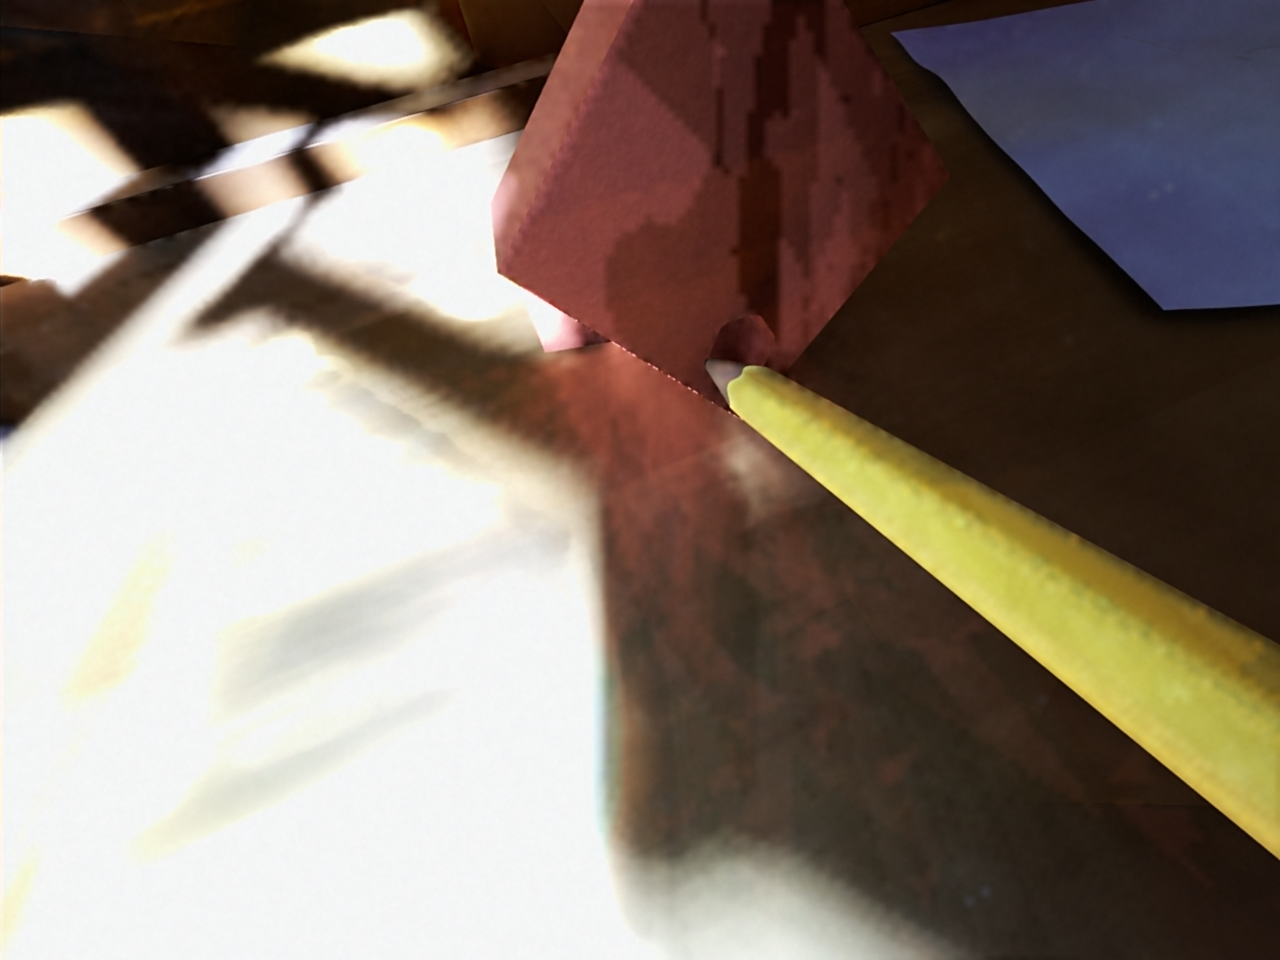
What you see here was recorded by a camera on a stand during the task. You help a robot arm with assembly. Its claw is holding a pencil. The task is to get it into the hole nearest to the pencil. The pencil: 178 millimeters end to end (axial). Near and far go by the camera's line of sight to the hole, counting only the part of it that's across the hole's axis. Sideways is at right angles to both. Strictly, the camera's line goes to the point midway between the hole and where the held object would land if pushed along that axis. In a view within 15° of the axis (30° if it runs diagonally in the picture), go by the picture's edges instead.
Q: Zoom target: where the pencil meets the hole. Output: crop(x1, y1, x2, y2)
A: crop(610, 270, 860, 520)
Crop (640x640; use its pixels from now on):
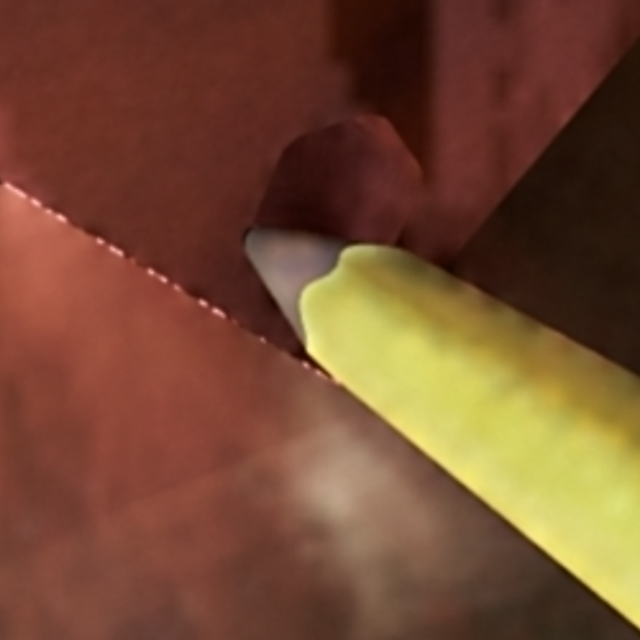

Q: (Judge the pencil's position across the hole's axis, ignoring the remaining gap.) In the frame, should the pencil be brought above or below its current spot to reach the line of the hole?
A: Above

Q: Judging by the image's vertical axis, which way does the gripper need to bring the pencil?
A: Up

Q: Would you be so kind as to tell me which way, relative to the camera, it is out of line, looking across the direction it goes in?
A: Toward the camera

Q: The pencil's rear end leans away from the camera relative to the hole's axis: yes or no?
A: no
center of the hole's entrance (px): (338, 205)
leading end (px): (253, 237)
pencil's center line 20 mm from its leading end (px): (399, 336)
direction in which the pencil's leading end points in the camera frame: [-0.24, -0.47, 0.85]
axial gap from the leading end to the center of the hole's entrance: 1.0 mm
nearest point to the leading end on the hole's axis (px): (344, 211)
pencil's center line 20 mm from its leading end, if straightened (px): (397, 394)
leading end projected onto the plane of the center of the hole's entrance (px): (247, 230)
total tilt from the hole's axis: 9 deg
